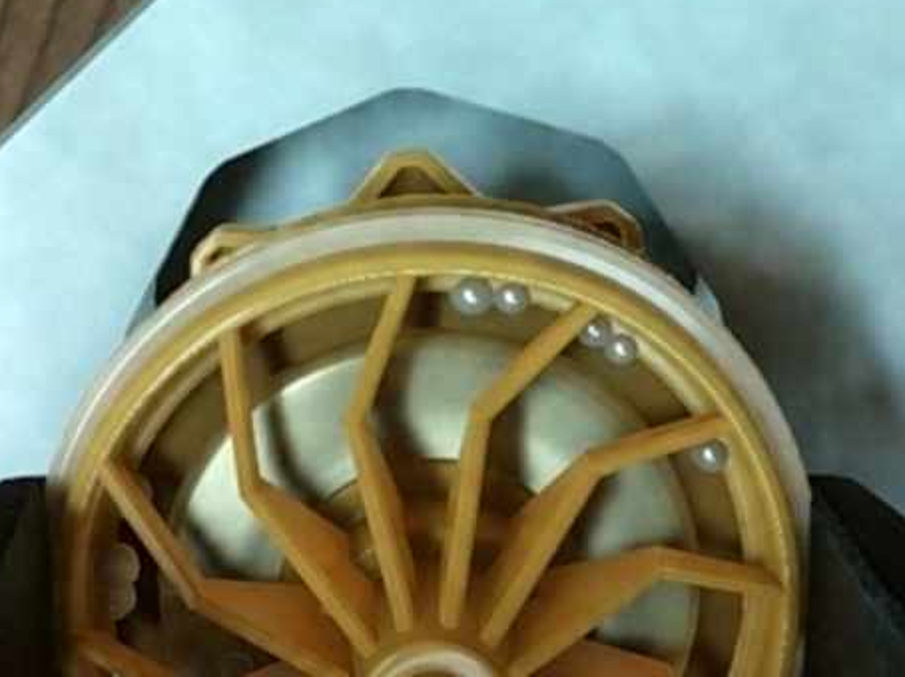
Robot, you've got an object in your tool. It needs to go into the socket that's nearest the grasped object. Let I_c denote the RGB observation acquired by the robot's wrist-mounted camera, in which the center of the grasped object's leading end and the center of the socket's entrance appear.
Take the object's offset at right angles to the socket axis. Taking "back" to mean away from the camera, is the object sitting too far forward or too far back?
too far back
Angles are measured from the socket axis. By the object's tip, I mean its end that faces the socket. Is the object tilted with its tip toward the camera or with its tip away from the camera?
It's tilted 5° with its tip away from the camera.
